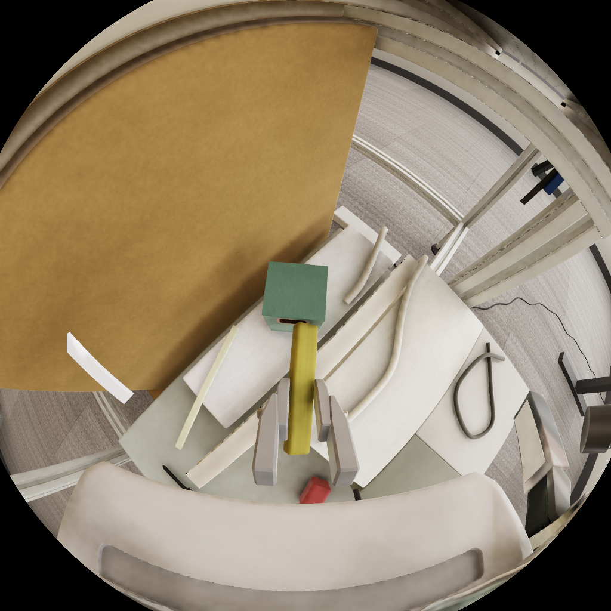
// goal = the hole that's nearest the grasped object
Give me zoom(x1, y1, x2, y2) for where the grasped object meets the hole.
zoom(250, 300, 360, 410)
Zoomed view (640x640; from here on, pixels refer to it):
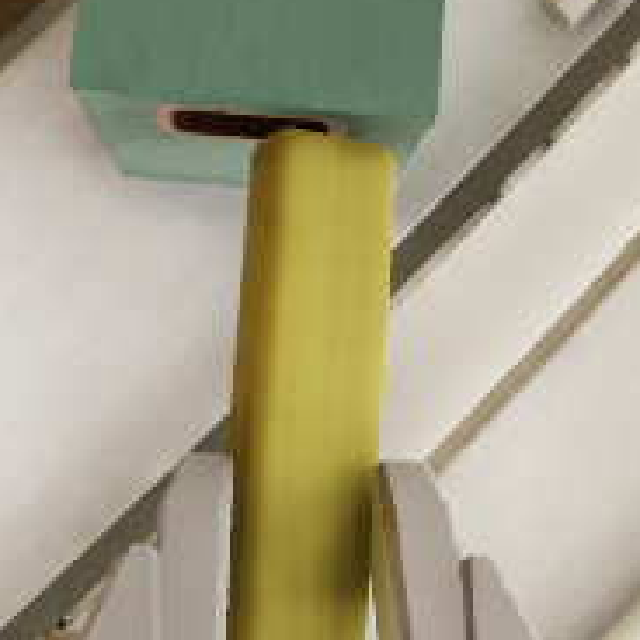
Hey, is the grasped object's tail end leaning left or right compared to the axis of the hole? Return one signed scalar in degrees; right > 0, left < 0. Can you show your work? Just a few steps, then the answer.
Leading end at x=324, y=141
50 mm back along its center line: x=298, y=499
If it were straight, that would be at x=296, y=498
The difference has a component of 1.5 px right
At about 7.44 px/mm, that's 1.5 / 7.44 = 0.2 mm
Its tail end leans asin(0.2 / 50) = 0° that way
So: 0
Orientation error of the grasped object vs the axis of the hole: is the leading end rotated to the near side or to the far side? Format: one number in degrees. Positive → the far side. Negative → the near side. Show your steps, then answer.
If it were straight, the grasped object would be seen about 79° from end-on
It's seen about 74° from end-on
Its tail end leans 79 - 74 = 5° to the near side, so its leading end points to the far side
So: 5
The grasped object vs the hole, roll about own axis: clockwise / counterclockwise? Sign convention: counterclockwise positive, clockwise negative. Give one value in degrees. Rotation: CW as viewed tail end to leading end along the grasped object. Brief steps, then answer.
Across its leading end, its midline runs from x=265, y=130 to x=381, y=153
Matched to the hole, that would run from x=260, y=136 to x=388, y=146
So it's rolled about 23° clockwise
So: -23
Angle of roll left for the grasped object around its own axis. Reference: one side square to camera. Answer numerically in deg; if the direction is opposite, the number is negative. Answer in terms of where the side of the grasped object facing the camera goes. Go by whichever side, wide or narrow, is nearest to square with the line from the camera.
-24
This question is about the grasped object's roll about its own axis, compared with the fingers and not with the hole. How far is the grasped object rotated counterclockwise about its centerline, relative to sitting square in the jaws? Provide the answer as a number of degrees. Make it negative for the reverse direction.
-21
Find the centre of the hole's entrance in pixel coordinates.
x=249, y=127
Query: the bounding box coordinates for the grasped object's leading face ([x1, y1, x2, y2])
[250, 120, 400, 161]
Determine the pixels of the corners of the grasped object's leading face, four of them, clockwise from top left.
x=250, y=139, x=281, y=120, x=400, y=144, x=363, y=161
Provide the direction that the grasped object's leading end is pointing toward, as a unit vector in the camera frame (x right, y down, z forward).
[0.07, -0.93, 0.36]
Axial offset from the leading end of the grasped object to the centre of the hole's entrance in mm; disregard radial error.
2.0 mm
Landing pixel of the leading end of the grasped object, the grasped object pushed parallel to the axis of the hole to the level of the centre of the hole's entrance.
x=325, y=128
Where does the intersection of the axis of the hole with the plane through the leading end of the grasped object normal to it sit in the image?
x=248, y=140
